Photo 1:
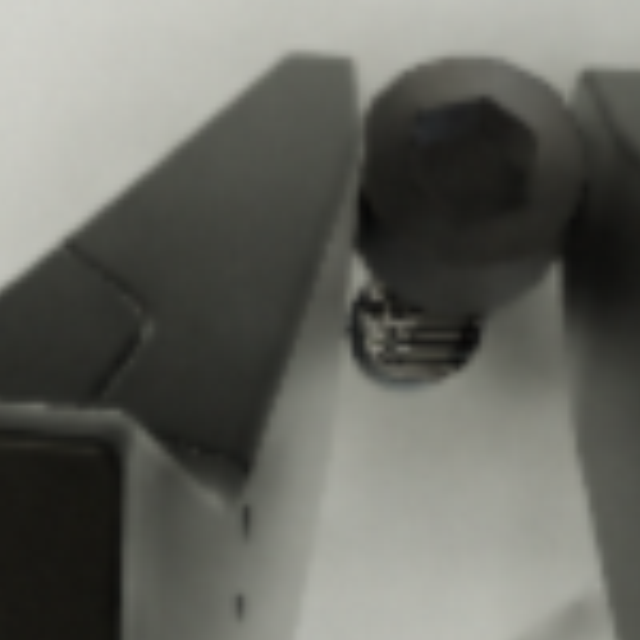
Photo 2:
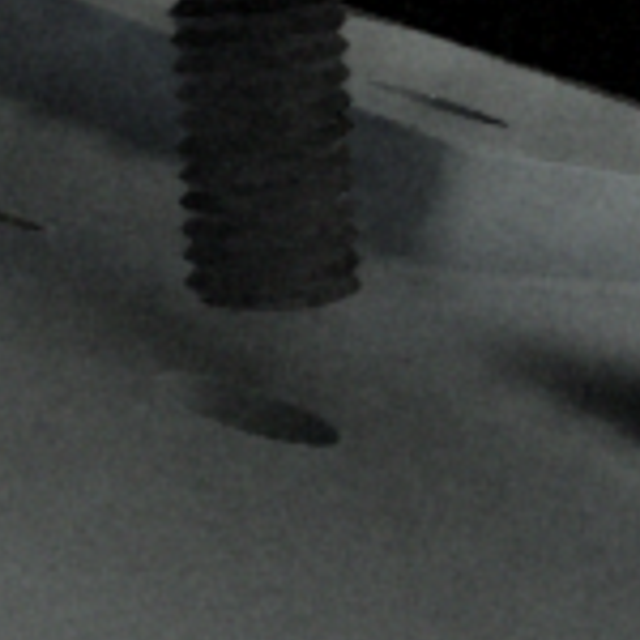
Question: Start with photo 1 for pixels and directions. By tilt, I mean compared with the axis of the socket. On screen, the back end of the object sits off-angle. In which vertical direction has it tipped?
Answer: Up
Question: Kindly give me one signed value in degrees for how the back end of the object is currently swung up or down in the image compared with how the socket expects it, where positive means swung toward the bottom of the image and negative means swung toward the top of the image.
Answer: -21°
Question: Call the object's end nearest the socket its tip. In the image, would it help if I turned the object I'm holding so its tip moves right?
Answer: Yes
